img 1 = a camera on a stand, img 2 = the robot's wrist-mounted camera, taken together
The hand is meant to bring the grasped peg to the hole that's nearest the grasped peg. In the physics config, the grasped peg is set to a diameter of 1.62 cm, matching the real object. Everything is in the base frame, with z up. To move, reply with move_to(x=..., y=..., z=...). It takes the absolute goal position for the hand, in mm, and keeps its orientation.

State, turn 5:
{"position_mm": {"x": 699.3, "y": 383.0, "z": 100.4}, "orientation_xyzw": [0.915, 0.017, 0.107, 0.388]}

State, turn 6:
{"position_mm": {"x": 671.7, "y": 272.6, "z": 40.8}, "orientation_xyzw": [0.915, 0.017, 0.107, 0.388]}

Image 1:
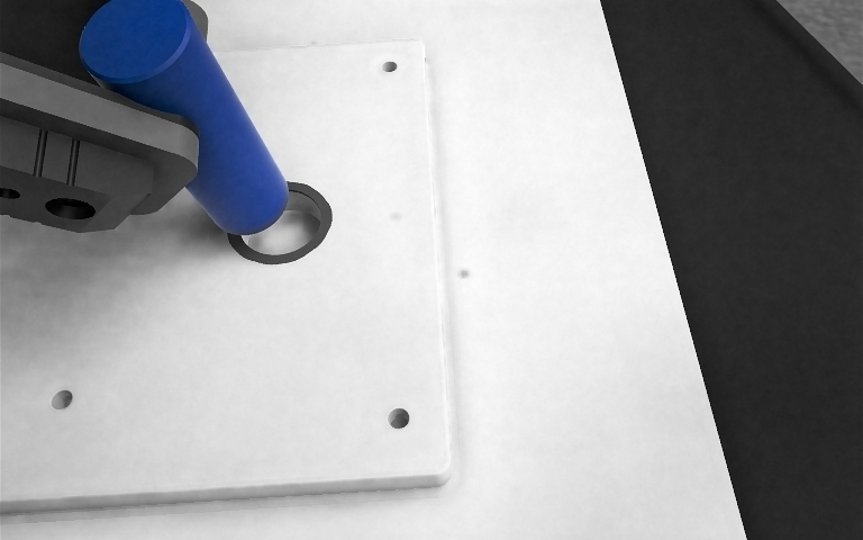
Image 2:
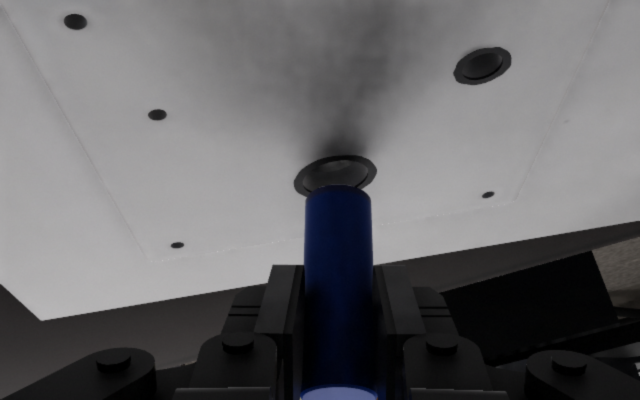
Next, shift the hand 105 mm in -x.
move_to(x=566.7, y=272.6, z=40.8)

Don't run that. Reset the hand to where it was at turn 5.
move_to(x=699.3, y=383.0, z=100.4)
